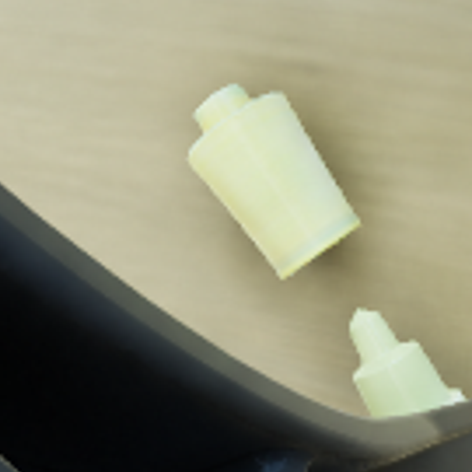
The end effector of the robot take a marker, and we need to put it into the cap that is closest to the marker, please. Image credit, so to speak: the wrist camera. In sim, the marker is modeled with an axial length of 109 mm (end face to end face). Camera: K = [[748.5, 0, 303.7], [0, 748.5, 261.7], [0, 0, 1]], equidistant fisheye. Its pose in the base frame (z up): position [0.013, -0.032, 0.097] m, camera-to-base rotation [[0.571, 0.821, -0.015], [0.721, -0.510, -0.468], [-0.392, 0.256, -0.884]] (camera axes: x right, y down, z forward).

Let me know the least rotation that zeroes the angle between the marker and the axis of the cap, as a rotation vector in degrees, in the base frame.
[0, 3, 4]
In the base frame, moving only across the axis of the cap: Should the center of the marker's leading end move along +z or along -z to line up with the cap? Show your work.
Move right ≈ 0.7 mm, along [0.00, 0.89, -0.45]
Move to the far side ≈ 4.9 mm, along [0.00, -0.45, -0.89]
z: 0.7 × -0.45 + 4.9 × -0.89 = -4.7 mm
So: -z
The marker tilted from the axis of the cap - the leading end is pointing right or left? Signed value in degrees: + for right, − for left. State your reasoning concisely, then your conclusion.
Leading end at (356,309)
10 mm back along its center line: (388,365)
If it were straight, that would be at (393,361)
The difference has a component of 6.1 px left
At about 6.44 px/mm, that's 6.1 / 6.44 = 0.9 mm
Its tail end leans asin(0.9 / 10) = 5° that way, so its leading end points right
So: 5
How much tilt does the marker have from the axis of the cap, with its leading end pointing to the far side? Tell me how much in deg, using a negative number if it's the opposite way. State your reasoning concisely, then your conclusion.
If it were straight, the marker would be seen about 95° from end-on
It's seen about 94° from end-on
Its tail end leans 95 - 94 = 1° to the near side, so its leading end points to the far side
So: 1
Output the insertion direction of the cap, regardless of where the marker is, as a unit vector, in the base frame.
[-1.00, 0.00, 0.00]
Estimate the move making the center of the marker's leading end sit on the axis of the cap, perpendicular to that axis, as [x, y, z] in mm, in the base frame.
[0.0, -1.5, -4.7]
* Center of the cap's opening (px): (322,251)
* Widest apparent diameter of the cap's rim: 79 px
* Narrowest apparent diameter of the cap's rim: 1 px
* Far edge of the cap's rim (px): (322,252)
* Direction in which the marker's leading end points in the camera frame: [-0.49, -0.87, 0.03]
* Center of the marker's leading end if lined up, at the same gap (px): (359,304)
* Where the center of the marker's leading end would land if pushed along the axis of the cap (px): (318,254)
